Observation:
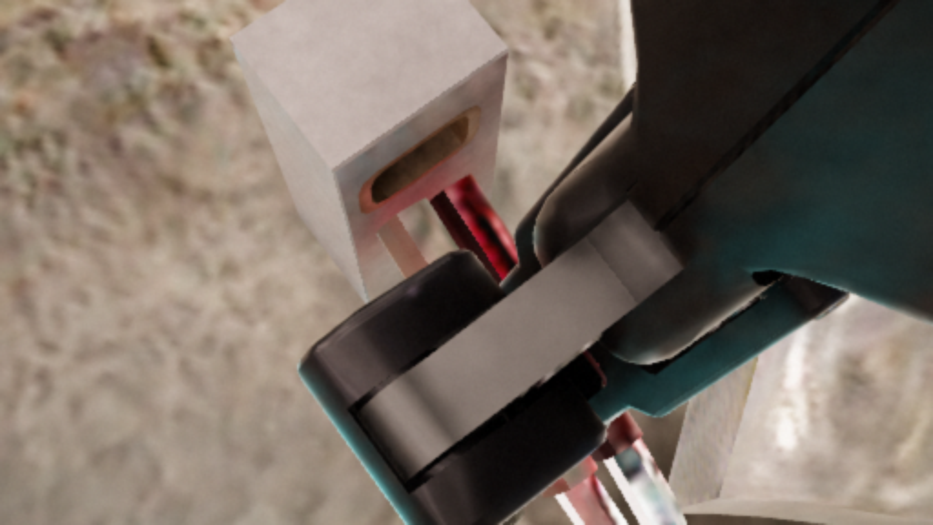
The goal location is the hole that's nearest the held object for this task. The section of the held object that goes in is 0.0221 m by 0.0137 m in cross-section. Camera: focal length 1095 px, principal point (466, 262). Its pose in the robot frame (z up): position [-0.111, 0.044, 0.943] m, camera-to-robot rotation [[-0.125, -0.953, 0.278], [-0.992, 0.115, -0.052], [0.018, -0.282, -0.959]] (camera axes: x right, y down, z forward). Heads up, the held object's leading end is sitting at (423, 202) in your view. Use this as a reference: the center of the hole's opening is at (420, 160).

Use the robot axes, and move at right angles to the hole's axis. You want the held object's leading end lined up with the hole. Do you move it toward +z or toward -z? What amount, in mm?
+z, 14.1 mm

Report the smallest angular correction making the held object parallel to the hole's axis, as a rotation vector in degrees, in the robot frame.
[-6, 10, 4]

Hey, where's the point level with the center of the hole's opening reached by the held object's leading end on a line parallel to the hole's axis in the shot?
(414, 191)

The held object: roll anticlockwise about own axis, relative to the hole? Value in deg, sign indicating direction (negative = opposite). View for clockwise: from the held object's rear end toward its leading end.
-18.3

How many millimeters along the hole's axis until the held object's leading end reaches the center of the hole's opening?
3.0 mm

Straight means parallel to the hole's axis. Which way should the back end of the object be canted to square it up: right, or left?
It should be canted right.

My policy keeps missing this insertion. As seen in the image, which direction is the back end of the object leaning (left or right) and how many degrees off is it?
Left, 6.0 degrees

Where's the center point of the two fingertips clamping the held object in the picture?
(533, 387)

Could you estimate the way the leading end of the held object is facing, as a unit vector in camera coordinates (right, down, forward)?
[-0.54, -0.84, 0.03]

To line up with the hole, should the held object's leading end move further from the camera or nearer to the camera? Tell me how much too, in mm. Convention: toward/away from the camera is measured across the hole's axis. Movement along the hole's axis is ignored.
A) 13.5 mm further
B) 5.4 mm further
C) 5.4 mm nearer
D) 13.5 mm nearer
D

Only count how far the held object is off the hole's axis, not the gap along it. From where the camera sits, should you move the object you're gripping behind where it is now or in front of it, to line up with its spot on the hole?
In front

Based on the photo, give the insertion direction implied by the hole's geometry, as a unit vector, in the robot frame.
[0.86, 0.50, 0.00]

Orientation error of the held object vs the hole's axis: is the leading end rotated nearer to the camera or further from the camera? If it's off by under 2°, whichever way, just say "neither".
nearer

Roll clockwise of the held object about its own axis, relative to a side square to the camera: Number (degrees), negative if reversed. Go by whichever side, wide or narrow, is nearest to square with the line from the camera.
28.3

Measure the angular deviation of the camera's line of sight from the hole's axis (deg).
72.0°

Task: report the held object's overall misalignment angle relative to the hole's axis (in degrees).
12.0°
